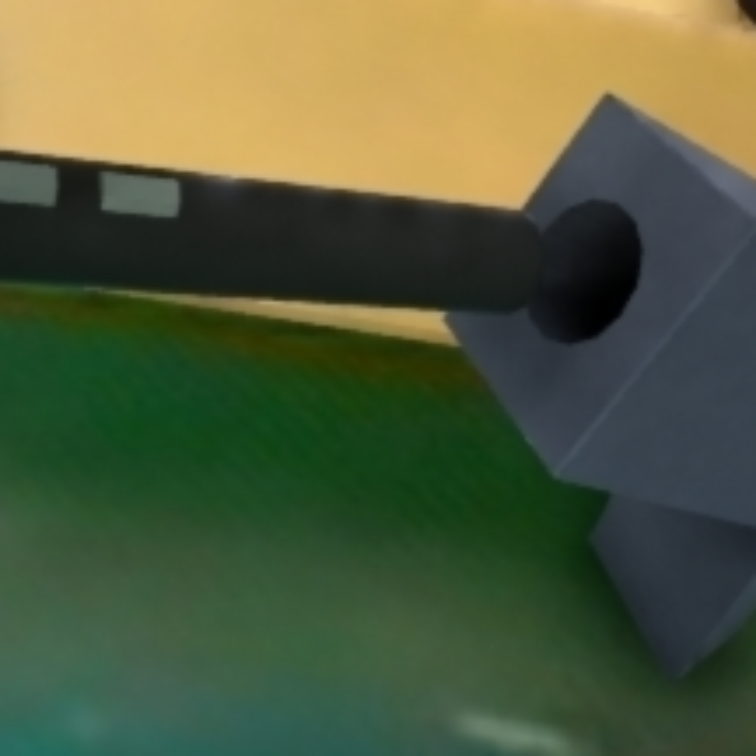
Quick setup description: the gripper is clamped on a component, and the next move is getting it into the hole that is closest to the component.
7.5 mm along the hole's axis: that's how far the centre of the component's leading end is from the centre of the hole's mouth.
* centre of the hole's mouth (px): [580, 271]
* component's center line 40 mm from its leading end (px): [115, 226]
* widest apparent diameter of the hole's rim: 152 px
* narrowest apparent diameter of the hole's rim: 108 px
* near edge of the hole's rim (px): [634, 293]
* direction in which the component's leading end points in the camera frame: [0.89, 0.05, 0.46]
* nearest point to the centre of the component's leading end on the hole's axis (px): [531, 250]
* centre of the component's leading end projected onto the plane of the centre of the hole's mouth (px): [570, 282]

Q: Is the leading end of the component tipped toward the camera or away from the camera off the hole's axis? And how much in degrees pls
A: toward, 9 degrees

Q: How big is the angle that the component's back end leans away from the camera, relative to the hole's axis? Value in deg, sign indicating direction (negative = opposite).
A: 9
